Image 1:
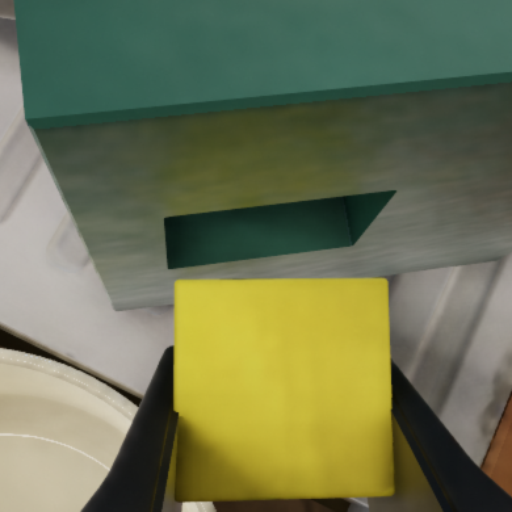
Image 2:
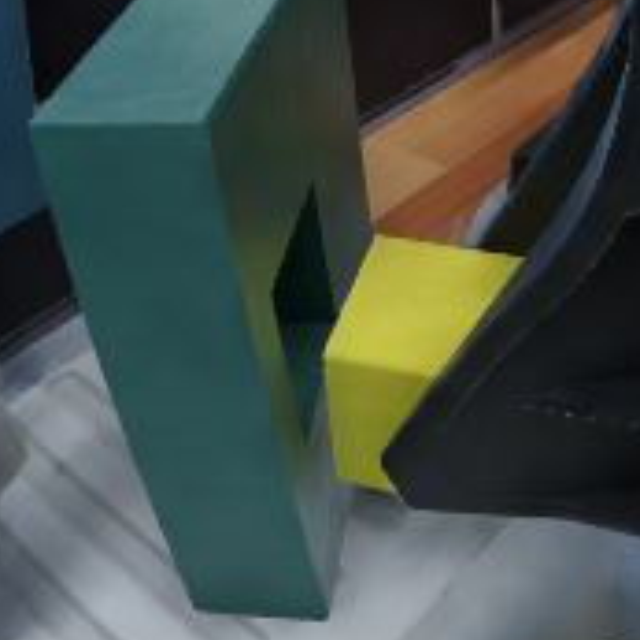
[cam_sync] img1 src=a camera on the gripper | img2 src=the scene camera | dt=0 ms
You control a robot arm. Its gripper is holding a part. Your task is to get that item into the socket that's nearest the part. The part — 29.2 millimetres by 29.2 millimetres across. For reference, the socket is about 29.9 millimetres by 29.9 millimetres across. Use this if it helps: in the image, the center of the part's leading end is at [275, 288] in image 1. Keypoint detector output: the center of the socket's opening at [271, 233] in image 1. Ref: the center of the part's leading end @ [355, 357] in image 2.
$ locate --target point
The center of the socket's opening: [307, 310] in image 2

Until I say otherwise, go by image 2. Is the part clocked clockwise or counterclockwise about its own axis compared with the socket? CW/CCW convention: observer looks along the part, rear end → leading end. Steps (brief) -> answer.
Across its leading end, its midline runs from [328, 422] to [378, 299]
Matched to the socket, that would run from [328, 419] to [379, 303]
So it's rolled about 3° counterclockwise
=> counterclockwise
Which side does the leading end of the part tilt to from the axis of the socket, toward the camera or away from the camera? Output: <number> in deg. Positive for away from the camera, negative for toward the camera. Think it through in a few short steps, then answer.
If it were straight, the part would be seen about 78° from end-on
It's seen about 76° from end-on
Its rear end leans 78 - 76 = 2° toward the camera, so its leading end points away from the camera
=> 2
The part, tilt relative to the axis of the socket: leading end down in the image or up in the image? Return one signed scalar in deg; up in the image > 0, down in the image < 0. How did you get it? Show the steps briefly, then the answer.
Leading end at [355, 357]
10 mm back along its center line: [414, 368]
If it were straight, that would be at [415, 358]
The difference has a component of 9.5 px down in the image
At about 6.21 px/mm, that's 9.5 / 6.21 = 1.5 mm
Its rear end leans asin(1.5 / 10) = 9° that way, so its leading end points up in the image
=> 9
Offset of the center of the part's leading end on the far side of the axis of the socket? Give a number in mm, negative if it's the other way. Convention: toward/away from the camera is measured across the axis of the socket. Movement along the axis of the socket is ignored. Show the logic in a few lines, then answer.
Image 2: leading end at [355, 357], socket at [307, 310]
Image 1: leading end at [275, 288], socket at [271, 233]
Let g be the gap along the axis, d the offset away from image 2's camera, and s the offset downward in image 2
s ≈ 7.3 mm
In image 2 it looks 7.7 mm out along the axis: 0.97 g + 0.25 d - 0.01 s = 7.7
In image 1 it looks -0.7 mm across the axis (right is positive): 0.67 d - 0.74 s = -0.7
Solving: g = 6.2 mm, d = 7.0 mm
=> 7.0
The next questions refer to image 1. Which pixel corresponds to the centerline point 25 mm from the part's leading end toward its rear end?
[278, 456]
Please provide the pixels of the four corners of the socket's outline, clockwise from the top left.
[163, 217], [398, 189], [353, 246], [167, 269]
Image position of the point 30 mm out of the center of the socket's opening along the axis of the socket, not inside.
[305, 447]
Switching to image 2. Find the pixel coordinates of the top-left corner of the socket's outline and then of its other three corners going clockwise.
[313, 179], [337, 324], [305, 446], [270, 293]
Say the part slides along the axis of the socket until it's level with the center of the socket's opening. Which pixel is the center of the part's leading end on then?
[318, 357]
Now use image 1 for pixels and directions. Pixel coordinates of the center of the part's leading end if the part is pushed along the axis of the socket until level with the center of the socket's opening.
[269, 249]
